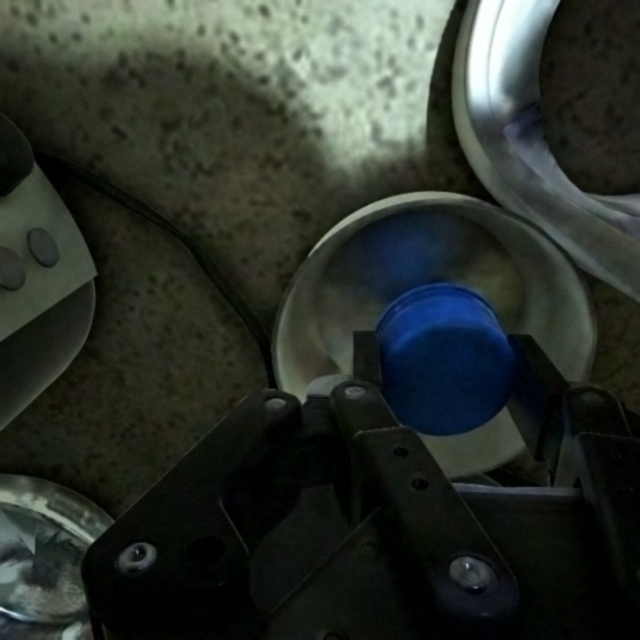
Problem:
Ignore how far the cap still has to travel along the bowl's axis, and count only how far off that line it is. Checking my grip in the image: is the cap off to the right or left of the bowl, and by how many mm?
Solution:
Right, 3.2 mm
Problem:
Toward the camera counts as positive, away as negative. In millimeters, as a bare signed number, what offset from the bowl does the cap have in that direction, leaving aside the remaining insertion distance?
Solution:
9.1
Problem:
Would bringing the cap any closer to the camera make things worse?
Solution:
Yes
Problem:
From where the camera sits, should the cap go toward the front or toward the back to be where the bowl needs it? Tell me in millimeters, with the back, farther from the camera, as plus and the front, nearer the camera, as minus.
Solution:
+9.1 mm
